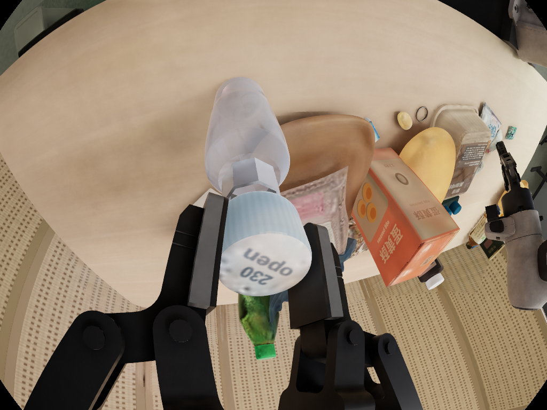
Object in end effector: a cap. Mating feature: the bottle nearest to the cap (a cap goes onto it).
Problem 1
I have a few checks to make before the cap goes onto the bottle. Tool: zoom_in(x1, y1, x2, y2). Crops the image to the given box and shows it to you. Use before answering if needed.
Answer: zoom_in(210, 130, 370, 290)
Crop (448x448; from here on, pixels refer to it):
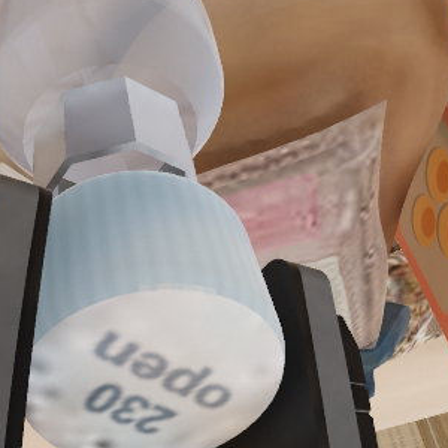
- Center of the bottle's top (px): [120, 210]
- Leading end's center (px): [132, 271]
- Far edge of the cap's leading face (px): [144, 352]
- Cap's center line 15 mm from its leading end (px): [145, 347]
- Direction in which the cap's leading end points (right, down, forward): [-0.16, -0.55, 0.82]
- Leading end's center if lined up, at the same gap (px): [131, 287]
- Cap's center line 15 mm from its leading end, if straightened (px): [146, 360]
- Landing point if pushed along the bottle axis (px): [120, 194]
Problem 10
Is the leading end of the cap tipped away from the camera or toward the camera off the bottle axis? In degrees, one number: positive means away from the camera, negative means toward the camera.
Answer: 11
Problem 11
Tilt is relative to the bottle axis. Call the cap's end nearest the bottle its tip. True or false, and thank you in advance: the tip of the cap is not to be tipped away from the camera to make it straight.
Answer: True
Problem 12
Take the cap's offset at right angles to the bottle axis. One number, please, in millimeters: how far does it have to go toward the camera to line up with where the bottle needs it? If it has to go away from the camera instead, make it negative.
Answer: -3.6 mm
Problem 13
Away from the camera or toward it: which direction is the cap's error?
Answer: Toward the camera.
